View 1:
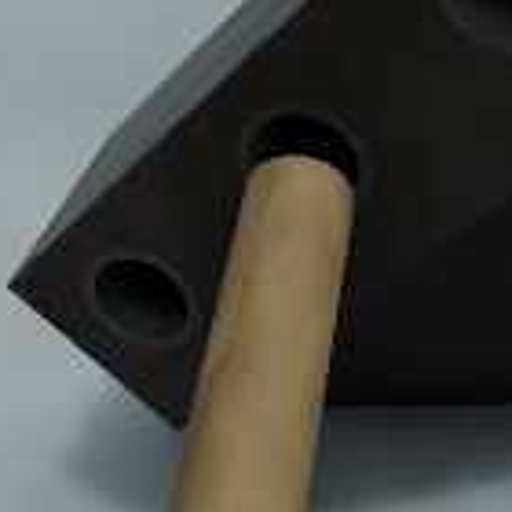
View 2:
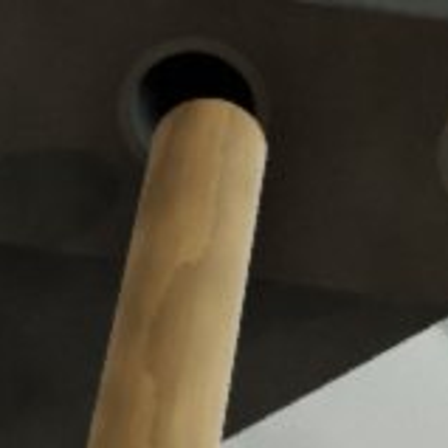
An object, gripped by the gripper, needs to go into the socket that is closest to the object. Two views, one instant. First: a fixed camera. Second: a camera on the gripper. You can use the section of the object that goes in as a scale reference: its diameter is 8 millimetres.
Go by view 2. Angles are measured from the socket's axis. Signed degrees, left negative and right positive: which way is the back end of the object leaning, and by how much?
+3.0°
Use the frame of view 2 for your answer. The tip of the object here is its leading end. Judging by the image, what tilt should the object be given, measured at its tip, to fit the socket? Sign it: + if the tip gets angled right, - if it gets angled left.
3.0°
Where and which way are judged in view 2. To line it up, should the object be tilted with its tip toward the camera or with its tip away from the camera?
Tilt it 9.2° with its tip away from the camera.
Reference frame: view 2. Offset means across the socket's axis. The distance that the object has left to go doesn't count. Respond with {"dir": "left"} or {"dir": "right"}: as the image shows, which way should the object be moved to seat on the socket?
{"dir": "left"}
